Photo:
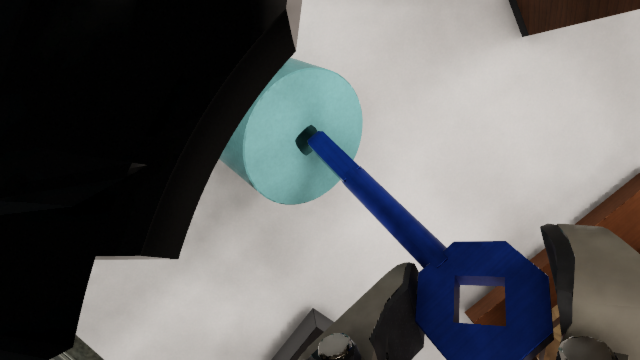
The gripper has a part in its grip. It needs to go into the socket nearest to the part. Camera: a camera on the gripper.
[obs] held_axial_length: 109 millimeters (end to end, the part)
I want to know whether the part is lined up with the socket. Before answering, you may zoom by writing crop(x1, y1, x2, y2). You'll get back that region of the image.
crop(270, 100, 370, 200)
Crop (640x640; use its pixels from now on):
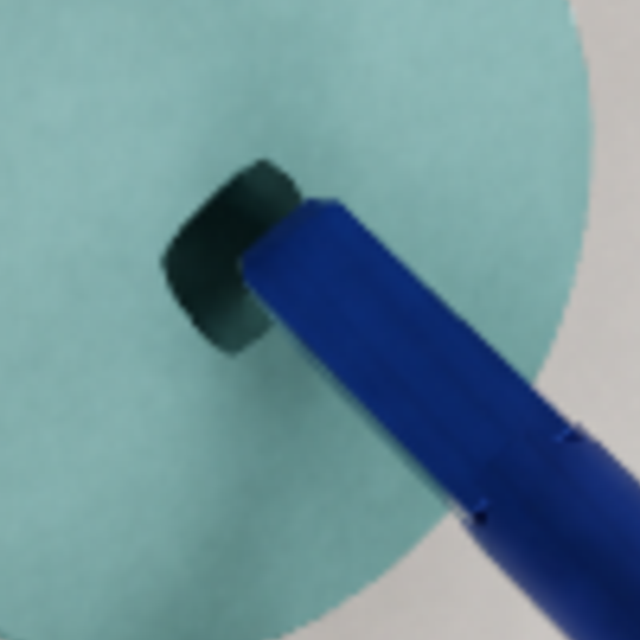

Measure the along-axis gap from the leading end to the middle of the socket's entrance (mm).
3.2

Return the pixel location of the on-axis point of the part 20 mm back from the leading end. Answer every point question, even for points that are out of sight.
(456, 415)

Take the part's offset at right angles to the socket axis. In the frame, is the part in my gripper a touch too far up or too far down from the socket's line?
up

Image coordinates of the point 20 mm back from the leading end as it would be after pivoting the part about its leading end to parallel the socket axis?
(481, 354)

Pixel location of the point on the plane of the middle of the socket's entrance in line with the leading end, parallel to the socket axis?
(265, 238)

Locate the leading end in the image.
(292, 252)

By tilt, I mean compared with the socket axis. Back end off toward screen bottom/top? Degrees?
Toward screen bottom, 11.4°

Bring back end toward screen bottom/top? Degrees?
Toward screen top, 11.4°

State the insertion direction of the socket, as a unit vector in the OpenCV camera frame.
[-0.57, -0.37, 0.73]

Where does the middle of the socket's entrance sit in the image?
(247, 258)

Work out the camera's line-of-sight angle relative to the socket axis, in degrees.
39.0

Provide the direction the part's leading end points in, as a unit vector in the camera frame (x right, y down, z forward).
[-0.50, -0.55, 0.67]

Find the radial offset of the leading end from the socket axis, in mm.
1.8
